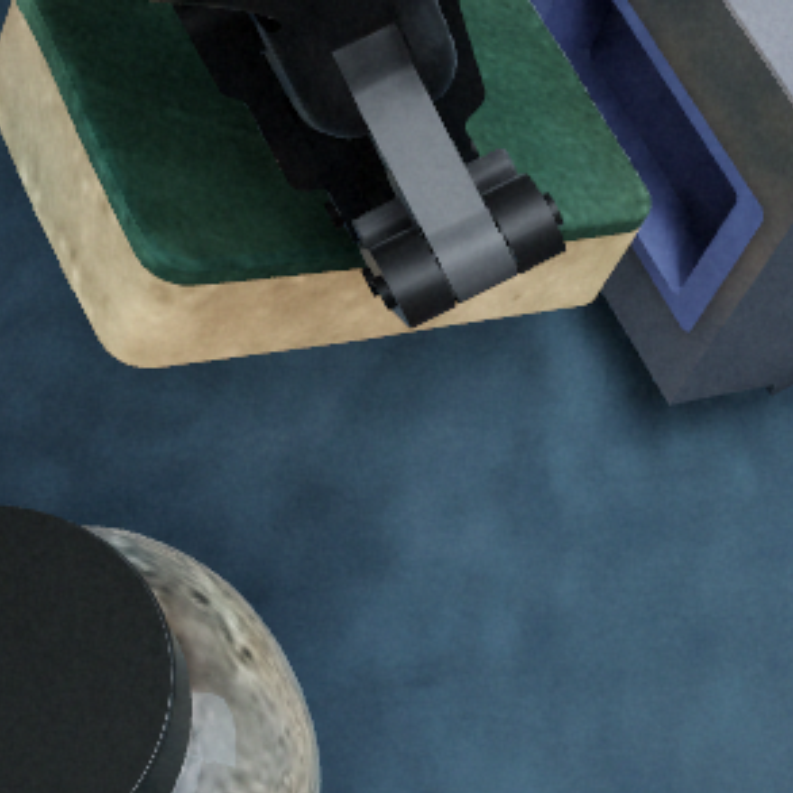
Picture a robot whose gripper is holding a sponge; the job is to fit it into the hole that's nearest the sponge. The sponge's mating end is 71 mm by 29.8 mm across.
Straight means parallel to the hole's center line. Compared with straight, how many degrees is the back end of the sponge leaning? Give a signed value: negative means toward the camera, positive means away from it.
-3°

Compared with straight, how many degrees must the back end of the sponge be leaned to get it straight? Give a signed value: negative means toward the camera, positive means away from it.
+3°

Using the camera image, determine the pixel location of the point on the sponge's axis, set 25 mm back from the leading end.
(463, 140)

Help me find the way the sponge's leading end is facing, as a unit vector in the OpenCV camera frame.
[0.71, -0.18, 0.68]

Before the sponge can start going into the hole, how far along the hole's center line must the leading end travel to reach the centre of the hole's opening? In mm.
14.6 mm

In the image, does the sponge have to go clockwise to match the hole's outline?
No.

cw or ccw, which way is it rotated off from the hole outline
cw

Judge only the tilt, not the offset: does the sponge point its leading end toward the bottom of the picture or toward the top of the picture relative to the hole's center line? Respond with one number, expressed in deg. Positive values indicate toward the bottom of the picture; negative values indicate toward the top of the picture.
0

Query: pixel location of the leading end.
(559, 134)

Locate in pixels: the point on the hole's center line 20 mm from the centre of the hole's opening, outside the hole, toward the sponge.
(552, 126)

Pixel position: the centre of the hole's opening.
(627, 122)

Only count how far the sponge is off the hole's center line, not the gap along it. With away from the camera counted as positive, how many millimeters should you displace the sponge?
-5.2 mm

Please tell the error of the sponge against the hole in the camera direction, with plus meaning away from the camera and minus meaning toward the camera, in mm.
+5.2 mm

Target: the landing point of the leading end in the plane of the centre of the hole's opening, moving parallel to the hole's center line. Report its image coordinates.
(614, 130)
